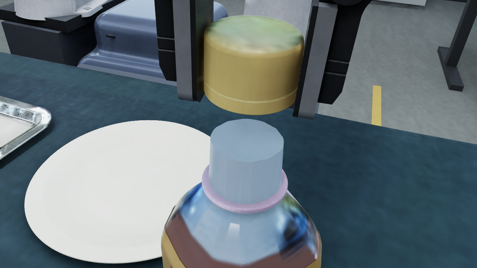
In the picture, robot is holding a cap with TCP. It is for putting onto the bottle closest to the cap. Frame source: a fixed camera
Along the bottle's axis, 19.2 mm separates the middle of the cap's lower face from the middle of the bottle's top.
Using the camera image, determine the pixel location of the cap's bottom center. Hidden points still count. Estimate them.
(250, 90)

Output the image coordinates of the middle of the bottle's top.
(247, 138)

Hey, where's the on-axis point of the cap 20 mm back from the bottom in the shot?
(254, 34)

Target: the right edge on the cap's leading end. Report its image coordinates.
(297, 93)

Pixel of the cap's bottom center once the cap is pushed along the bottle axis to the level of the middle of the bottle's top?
(247, 135)

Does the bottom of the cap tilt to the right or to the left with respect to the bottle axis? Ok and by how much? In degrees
0 degrees

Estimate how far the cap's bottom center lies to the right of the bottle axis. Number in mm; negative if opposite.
0

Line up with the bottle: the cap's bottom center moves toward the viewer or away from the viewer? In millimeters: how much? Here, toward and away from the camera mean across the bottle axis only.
toward, 2 mm

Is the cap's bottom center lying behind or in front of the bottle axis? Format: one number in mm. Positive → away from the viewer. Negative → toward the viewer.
+2
